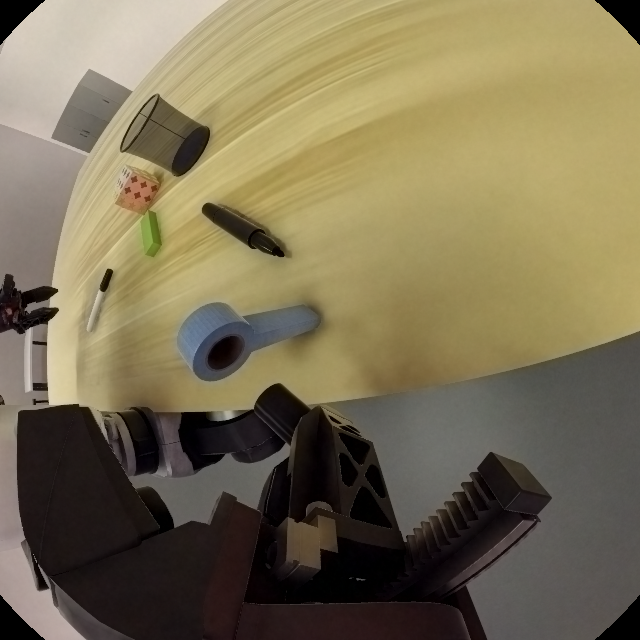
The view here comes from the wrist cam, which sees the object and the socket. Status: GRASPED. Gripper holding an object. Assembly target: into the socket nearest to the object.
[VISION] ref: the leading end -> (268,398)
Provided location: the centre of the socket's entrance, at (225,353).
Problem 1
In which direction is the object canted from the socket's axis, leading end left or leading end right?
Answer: Left

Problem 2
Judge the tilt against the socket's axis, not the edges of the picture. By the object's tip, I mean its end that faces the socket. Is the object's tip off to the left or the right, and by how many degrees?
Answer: The left, 3°

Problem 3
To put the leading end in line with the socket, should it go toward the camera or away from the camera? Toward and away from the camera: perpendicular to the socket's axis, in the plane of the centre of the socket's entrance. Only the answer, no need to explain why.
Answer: Toward
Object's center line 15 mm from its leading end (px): (291,419)
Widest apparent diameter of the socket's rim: 41 px
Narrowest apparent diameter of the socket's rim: 25 px
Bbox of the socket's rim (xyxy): [207, 335, 242, 369]
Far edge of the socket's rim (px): (233,362)
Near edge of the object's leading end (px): (262,391)
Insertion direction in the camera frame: [-0.70, -0.53, 0.47]
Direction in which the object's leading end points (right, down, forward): [-0.74, -0.50, 0.45]
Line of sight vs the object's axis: 65 degrees
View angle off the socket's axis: 53 degrees
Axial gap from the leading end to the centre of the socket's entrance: 33.8 mm
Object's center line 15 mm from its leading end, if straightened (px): (290,420)
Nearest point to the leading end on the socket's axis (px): (266,398)
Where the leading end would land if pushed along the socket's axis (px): (227,353)
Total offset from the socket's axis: 1.8 mm
